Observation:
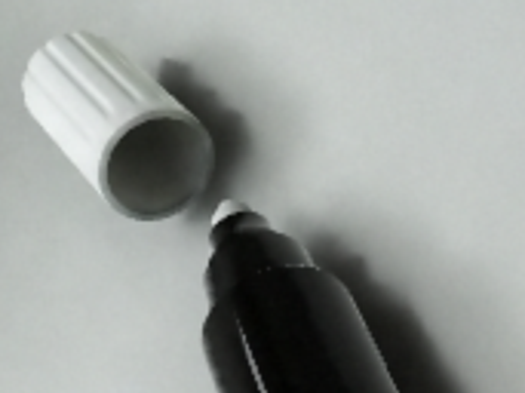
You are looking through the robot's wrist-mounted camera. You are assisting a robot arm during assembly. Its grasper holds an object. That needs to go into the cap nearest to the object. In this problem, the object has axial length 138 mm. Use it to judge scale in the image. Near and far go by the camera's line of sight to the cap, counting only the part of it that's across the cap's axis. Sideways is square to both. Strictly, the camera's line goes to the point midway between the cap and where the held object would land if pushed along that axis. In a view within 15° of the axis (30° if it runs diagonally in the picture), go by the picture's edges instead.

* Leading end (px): [226, 205]
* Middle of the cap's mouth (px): [158, 166]
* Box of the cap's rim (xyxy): [106, 117, 207, 214]
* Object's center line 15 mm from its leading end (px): [262, 289]
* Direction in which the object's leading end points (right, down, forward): [-0.40, -0.56, 0.72]
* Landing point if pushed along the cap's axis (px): [176, 155]
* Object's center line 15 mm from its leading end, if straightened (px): [286, 264]

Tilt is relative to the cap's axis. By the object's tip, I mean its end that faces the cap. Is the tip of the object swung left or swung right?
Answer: It's swung right.

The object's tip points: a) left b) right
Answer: b

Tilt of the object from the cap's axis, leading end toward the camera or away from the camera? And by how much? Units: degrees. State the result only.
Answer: 2° toward
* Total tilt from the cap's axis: 13°
